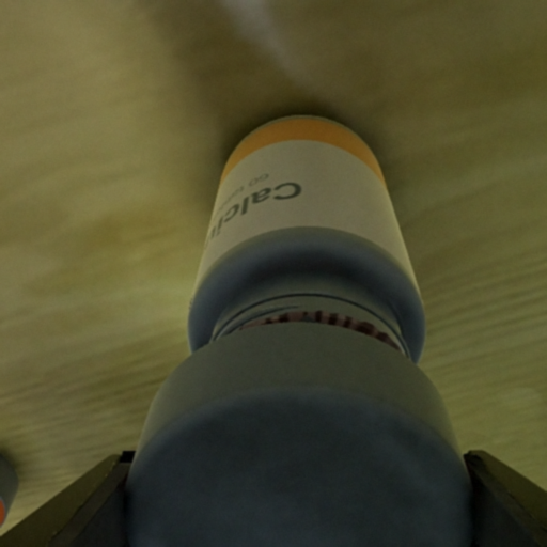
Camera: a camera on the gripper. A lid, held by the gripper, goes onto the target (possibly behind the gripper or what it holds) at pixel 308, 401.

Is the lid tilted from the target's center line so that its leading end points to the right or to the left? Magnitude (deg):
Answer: right, 0.2 degrees
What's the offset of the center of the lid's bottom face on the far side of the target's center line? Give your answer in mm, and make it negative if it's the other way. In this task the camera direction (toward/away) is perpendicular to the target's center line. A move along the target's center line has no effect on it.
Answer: -1.8
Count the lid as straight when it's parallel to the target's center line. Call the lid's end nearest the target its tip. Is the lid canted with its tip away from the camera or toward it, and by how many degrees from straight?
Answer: Tip away from the camera, 6.6°
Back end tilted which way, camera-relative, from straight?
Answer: Toward the camera.
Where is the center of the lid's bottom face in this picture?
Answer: [297, 453]
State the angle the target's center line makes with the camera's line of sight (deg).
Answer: 44.5 degrees
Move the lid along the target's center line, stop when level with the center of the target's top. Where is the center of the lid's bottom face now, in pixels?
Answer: [296, 394]
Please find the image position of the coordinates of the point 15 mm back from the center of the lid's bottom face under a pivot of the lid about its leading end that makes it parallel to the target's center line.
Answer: [298, 535]
